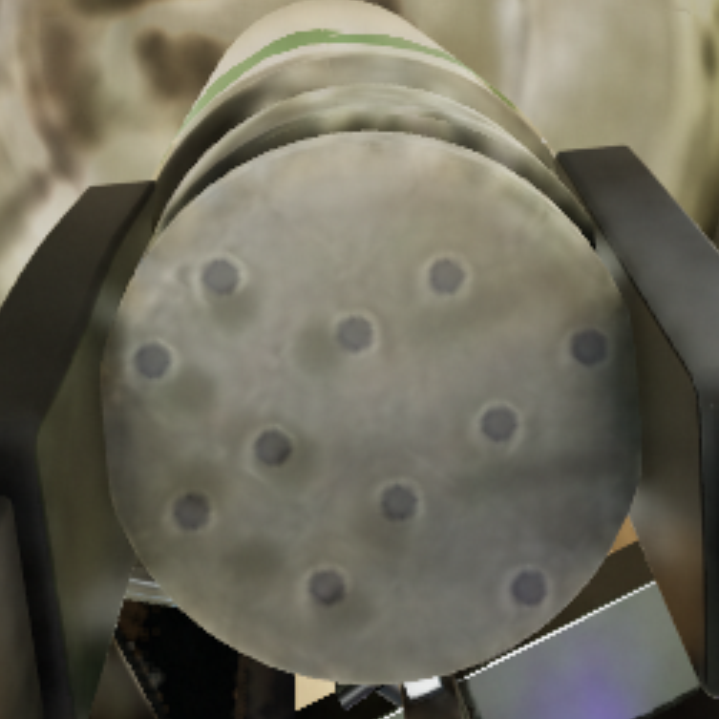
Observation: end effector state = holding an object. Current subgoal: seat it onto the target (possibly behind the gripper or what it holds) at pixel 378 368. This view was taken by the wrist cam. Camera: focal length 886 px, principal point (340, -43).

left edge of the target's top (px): (117, 422)
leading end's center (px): (370, 384)
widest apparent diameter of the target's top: 529 px
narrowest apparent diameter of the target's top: 505 px
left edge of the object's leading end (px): (115, 430)
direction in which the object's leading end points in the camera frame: [0.00, -0.03, 1.00]

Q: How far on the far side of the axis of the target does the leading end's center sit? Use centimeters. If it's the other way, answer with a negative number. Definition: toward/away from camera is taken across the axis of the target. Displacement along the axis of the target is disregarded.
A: -0.03
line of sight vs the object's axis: 27°
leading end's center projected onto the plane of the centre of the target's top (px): (367, 367)

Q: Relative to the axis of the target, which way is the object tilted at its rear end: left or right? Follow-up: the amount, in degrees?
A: 3° left

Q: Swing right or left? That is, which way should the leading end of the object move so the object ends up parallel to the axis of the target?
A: left
